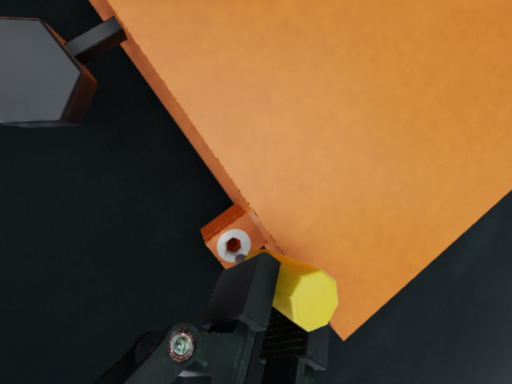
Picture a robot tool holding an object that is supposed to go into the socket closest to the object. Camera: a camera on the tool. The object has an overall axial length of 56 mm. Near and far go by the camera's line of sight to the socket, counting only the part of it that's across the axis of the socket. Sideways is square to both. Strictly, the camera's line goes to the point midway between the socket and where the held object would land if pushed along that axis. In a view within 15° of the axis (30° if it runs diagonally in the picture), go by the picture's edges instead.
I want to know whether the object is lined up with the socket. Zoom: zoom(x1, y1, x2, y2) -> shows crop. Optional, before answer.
zoom(190, 210, 290, 310)
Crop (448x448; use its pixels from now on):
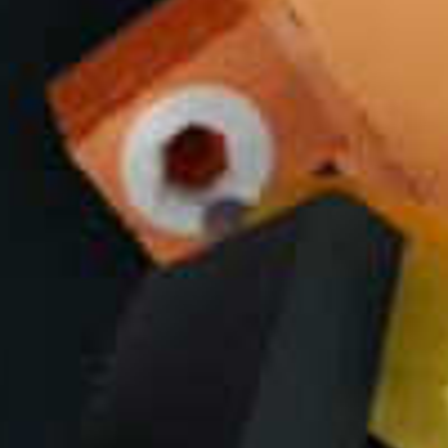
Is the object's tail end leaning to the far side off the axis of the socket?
no
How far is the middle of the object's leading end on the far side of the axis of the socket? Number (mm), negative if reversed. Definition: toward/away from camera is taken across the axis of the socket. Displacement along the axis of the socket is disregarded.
+4.7
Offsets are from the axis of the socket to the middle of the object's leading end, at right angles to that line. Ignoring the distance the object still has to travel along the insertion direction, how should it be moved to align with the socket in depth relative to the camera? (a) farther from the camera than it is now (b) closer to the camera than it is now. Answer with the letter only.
b
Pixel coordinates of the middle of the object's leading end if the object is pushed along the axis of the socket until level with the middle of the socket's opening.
(208, 206)
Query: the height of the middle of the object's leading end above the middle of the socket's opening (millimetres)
2.0
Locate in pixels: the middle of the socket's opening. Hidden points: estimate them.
(197, 160)
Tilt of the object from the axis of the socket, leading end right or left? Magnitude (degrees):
12° left
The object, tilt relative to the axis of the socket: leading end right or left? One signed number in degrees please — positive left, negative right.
+12
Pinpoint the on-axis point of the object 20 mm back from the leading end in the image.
(296, 259)
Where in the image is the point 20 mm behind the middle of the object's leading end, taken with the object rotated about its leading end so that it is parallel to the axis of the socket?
(268, 310)
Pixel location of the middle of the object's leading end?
(212, 214)
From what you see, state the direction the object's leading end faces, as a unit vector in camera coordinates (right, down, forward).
[-0.40, 0.04, 0.91]
